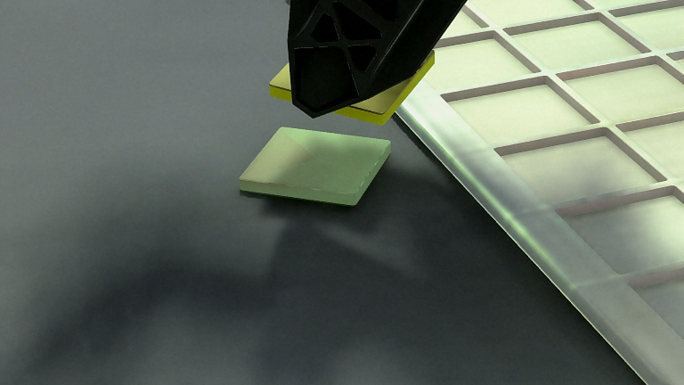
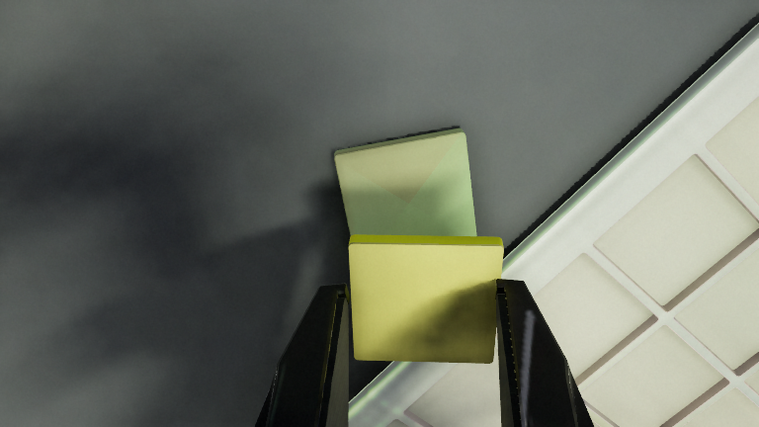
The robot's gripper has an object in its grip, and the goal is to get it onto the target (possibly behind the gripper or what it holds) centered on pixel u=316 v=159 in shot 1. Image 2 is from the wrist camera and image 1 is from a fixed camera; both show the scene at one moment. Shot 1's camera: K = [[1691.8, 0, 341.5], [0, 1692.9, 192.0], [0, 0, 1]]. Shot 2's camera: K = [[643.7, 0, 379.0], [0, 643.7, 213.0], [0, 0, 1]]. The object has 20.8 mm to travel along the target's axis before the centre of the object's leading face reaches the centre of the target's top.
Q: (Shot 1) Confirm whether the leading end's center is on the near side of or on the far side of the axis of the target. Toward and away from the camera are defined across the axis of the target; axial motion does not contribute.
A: near side
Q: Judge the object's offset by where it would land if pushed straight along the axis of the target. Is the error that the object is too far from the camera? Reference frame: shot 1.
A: No
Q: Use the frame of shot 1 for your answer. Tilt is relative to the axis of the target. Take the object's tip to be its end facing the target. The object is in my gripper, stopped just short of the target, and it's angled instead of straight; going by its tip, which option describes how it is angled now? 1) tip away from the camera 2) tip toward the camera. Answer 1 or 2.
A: 1
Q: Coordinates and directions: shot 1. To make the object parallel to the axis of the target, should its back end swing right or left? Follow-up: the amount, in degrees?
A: 0.1° left
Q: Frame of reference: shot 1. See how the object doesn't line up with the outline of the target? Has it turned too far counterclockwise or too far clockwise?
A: clockwise
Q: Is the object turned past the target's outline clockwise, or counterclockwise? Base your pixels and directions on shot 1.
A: clockwise
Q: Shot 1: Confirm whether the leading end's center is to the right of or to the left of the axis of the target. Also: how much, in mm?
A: 9 mm right
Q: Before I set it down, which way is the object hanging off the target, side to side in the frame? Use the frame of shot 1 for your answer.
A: Right
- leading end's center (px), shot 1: x=353, y=79
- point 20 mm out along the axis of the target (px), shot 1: x=313, y=76
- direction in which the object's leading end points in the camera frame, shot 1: [0.02, 0.80, 0.60]
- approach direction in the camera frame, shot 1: [0.03, 0.88, 0.48]
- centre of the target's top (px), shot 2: x=409, y=203
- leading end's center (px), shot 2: x=424, y=296
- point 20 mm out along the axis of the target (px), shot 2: x=421, y=249
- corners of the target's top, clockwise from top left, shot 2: x=332, y=155, x=466, y=131, x=478, y=247, x=356, y=269
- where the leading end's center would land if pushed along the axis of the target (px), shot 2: x=411, y=243
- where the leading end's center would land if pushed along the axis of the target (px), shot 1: x=355, y=166
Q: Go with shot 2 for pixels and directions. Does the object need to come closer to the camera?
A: Yes.
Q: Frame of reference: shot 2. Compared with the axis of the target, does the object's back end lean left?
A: yes
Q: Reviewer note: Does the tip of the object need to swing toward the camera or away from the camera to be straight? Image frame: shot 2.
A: The tip needs to swing 2.3° away from the camera.
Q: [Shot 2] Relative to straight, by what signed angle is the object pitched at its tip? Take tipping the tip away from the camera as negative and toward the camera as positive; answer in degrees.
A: +2.3°
